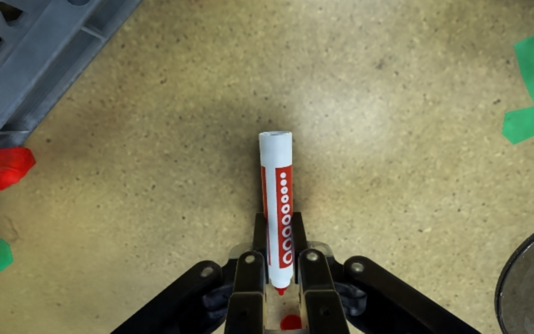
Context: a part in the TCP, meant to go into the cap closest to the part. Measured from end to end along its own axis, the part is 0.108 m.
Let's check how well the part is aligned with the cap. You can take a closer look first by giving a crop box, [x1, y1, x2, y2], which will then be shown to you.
[220, 204, 350, 334]
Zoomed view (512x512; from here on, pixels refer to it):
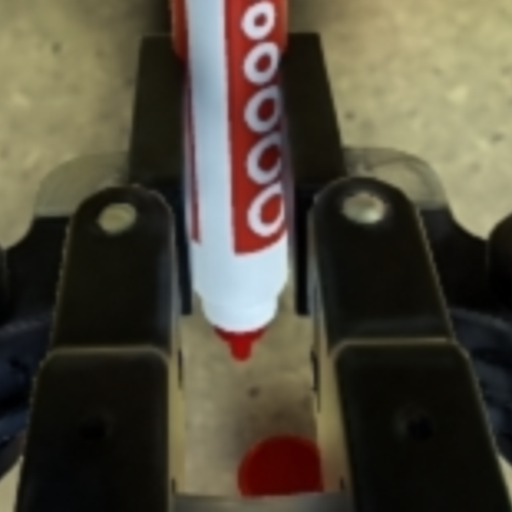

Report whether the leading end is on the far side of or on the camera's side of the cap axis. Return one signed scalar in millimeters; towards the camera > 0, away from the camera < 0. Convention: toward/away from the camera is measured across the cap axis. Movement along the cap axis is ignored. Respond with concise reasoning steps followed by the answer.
Leading end at x=241, y=353, cap at x=283, y=472
Gap along the axis ≈ 24.1 mm
Pushed straight in, it lands at x=265, y=471
Its miss has a component of 4.5 px away from the camera
Scale that way ≈ 4.86 px/mm
Offset = 4.5 / 4.86 = 0.9 mm
Answer: -0.9

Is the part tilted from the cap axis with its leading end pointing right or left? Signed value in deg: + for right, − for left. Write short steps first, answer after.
Leading end at x=241, y=353
50 mm back along its center line: x=231, y=90
If it were straight, that would be at x=186, y=84
The difference has a component of 42.7 px right
At about 6.35 px/mm, that's 42.7 / 6.35 = 6.7 mm
Its rear end leans asin(6.7 / 50) = 8° that way, so its leading end points left
Answer: -8

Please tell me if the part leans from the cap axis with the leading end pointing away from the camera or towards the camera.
Away
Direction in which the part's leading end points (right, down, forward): [0.05, 0.96, 0.26]
